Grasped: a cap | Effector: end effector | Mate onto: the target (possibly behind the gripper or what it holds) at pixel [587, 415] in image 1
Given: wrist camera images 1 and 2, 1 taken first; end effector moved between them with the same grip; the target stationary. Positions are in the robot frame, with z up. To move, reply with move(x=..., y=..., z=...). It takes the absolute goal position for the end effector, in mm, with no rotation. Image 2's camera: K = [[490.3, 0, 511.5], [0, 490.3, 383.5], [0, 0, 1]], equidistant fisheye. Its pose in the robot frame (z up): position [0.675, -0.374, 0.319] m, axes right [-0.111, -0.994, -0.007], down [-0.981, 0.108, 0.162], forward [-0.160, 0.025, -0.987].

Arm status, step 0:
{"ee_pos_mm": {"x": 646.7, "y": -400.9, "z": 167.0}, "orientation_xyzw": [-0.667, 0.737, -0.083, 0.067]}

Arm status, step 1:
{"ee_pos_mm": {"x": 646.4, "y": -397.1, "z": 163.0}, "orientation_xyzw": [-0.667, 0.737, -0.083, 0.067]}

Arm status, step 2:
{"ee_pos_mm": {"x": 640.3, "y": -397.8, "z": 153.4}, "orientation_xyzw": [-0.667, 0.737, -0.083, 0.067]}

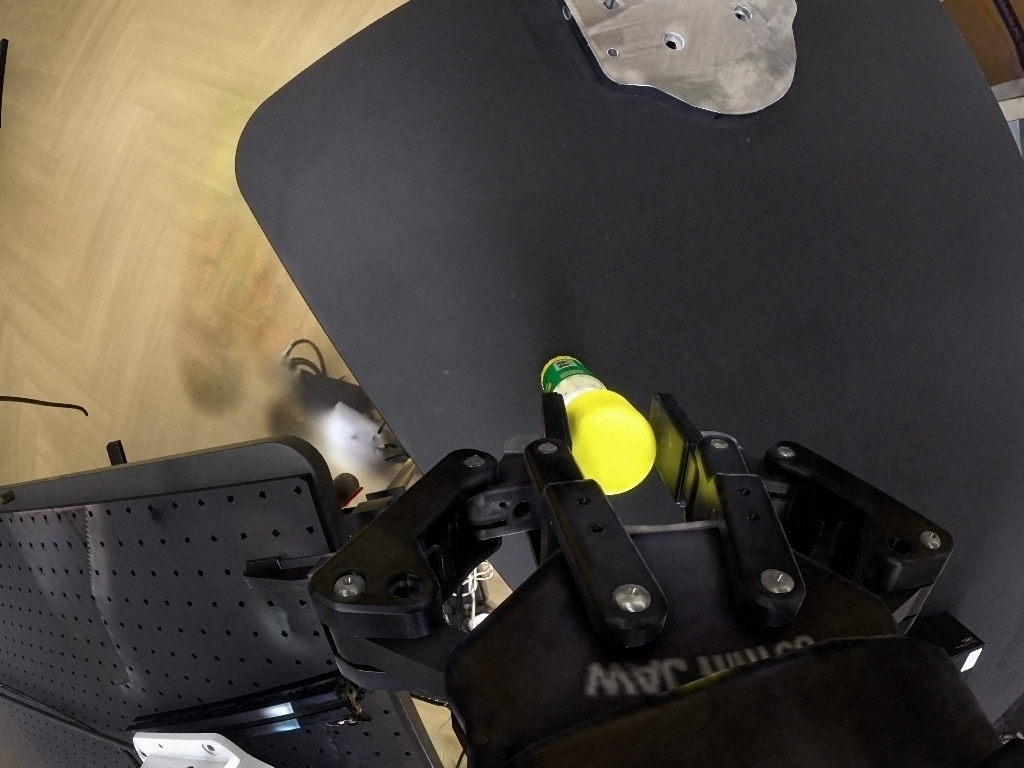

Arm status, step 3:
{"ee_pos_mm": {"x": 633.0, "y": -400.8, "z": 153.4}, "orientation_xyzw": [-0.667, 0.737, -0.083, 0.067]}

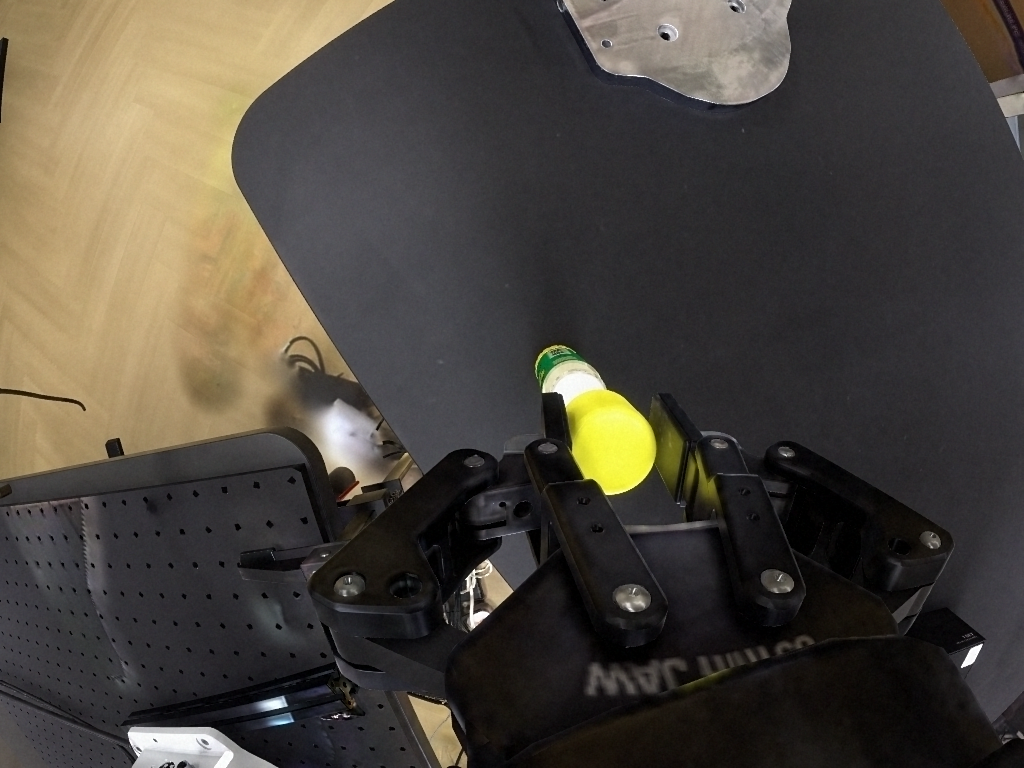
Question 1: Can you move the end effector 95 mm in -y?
move(x=633.0, y=-495.8, z=153.4)
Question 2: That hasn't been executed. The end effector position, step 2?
{"x": 640.3, "y": -397.8, "z": 153.4}
